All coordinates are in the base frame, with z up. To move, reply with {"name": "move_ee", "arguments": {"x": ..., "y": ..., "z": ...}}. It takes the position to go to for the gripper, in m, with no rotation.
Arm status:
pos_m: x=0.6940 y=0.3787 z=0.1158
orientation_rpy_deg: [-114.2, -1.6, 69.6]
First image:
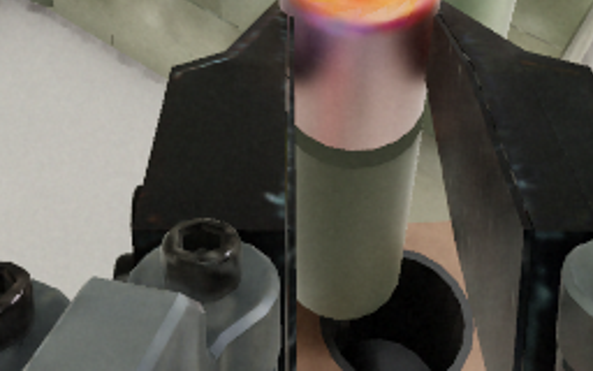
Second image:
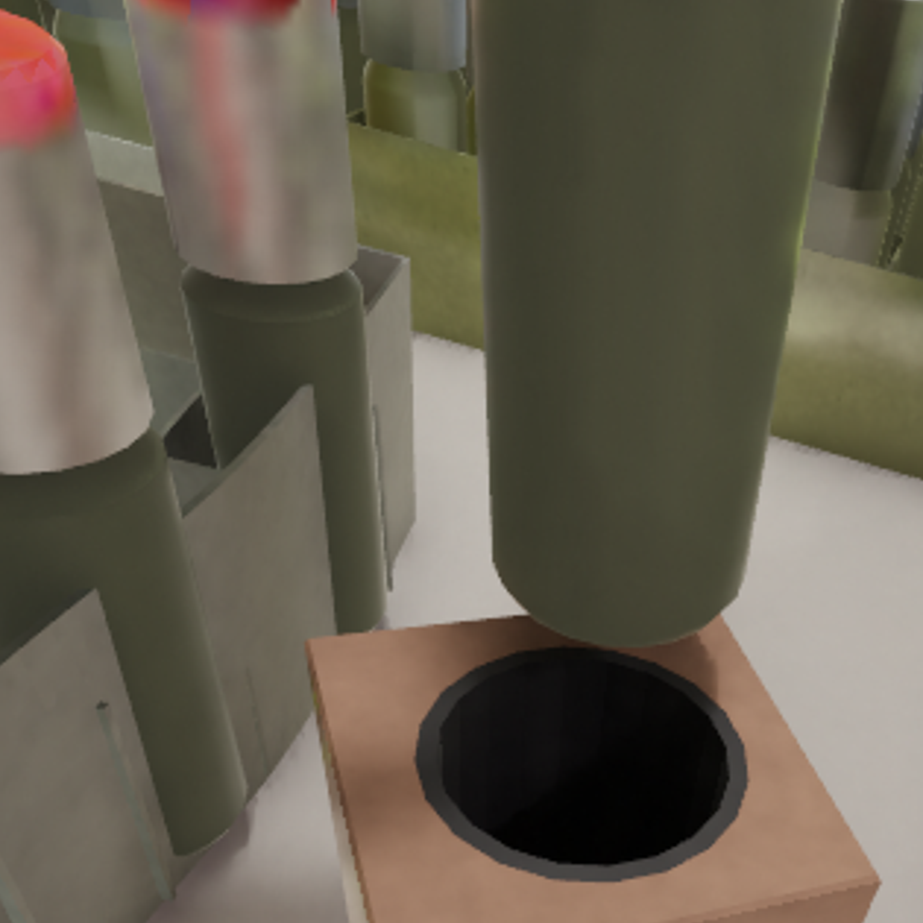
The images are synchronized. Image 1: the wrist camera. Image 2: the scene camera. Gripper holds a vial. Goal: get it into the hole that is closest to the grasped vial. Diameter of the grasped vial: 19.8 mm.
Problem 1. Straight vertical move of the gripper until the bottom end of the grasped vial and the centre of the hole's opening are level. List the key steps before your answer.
Now at x=0.6940 y=0.3787 z=0.1158
Move by x=0.0000 y=0.0000 z=-0.0092
x: 0.6940 + 0.0000 = 0.6940
y: 0.3787 + 0.0000 = 0.3787
z: 0.1158 - 0.0092 = 0.1066
Answer: {"name": "move_ee", "arguments": {"x": 0.6940, "y": 0.3787, "z": 0.1066}}
